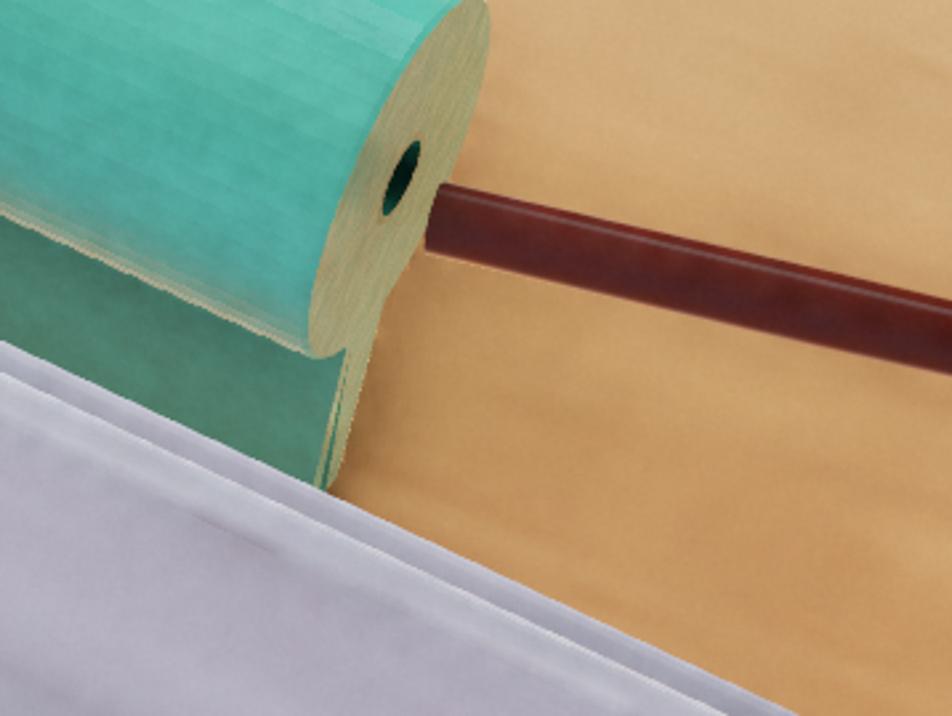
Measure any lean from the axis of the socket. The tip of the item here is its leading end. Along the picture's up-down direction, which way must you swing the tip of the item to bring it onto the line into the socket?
Upward
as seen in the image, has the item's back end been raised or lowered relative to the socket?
it's been raised.
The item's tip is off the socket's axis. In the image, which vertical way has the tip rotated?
Down
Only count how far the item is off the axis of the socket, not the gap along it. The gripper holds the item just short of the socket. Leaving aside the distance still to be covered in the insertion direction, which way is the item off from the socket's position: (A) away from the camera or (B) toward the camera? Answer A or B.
B
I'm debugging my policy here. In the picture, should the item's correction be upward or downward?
Upward
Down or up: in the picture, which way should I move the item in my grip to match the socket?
up
